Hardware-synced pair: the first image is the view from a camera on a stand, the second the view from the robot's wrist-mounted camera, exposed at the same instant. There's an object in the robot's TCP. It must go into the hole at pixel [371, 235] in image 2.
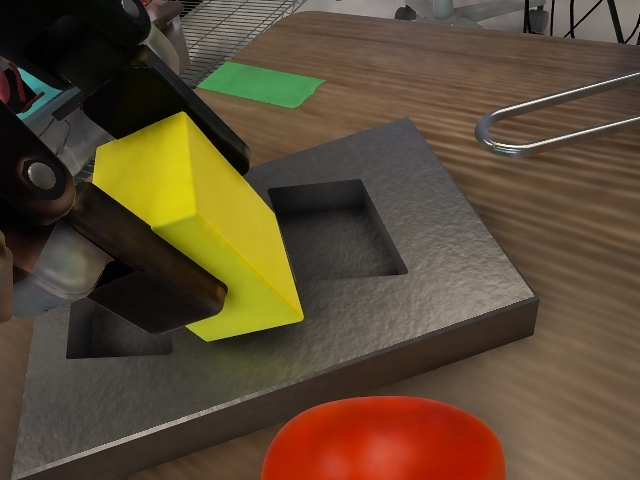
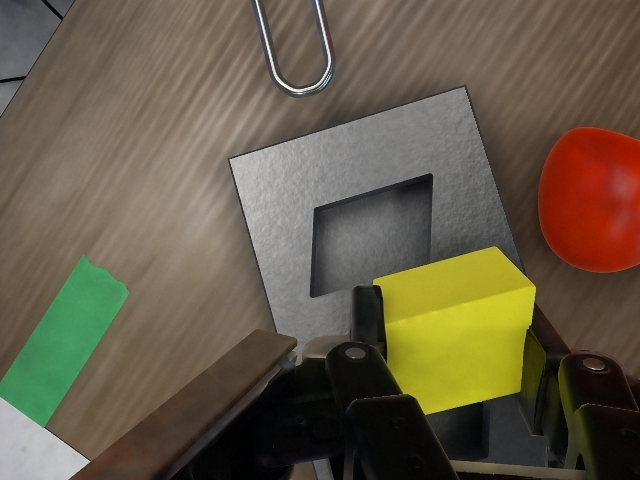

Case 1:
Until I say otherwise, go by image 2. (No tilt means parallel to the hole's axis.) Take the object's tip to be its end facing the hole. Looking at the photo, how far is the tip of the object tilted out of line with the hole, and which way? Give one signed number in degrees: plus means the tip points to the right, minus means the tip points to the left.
-2°
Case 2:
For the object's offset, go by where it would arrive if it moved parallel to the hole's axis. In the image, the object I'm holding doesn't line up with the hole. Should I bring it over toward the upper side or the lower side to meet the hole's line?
upper
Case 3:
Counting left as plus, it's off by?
-18.6 mm
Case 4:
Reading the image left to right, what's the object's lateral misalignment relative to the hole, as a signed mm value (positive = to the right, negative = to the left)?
+18.6 mm
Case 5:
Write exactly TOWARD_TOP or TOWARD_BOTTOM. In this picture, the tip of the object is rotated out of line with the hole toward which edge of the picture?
TOWARD_TOP
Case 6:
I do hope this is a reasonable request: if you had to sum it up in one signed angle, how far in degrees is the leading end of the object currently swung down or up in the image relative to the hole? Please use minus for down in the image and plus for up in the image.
+17°
